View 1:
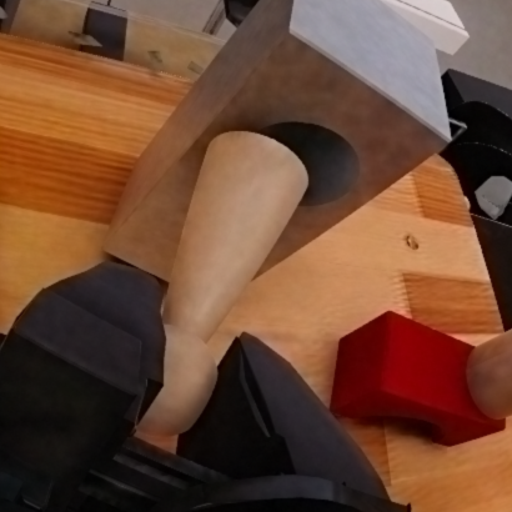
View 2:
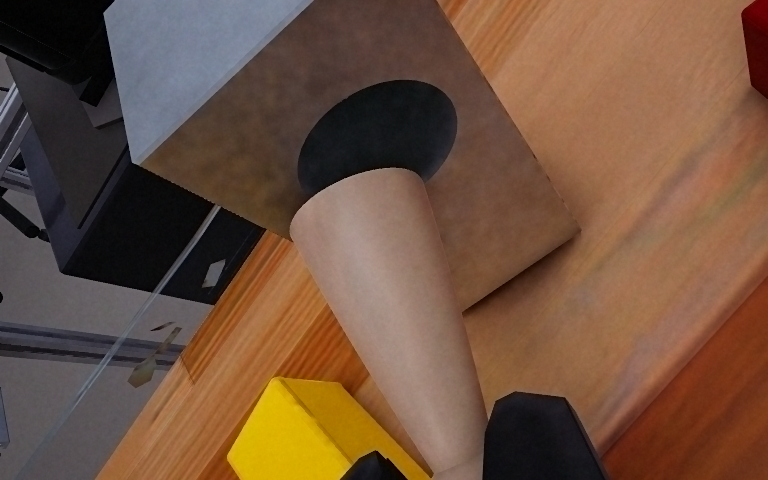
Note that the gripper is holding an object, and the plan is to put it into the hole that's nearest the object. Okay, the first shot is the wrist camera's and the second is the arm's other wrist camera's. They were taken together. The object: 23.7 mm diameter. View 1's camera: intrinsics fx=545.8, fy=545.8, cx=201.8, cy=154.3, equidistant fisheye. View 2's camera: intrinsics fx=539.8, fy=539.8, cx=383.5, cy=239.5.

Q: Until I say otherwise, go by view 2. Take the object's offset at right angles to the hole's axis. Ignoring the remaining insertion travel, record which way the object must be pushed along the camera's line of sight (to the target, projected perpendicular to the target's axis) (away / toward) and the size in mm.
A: Toward, 5.5 mm
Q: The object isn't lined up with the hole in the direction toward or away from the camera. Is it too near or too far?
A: Too far
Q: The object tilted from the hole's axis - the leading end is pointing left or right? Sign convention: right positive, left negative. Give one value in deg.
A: 4
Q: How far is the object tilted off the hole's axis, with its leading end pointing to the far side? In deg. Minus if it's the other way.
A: -11
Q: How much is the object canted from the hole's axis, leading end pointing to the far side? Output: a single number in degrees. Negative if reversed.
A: -11
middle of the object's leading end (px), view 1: (256,168)
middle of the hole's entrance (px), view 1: (299,167)
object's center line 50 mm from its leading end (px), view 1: (163,376)
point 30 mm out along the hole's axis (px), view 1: (283,280)
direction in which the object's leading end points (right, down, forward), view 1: [0.38, -0.73, 0.57]
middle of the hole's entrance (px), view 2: (380,153)
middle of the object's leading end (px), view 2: (357,211)
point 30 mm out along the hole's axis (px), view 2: (466,303)
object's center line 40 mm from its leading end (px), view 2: (459,449)
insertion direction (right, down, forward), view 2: [-0.38, -0.75, 0.55]
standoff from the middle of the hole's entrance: 4.0 mm
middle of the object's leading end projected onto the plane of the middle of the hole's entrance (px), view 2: (349,194)
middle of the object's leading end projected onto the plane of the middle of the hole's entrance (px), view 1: (259,156)
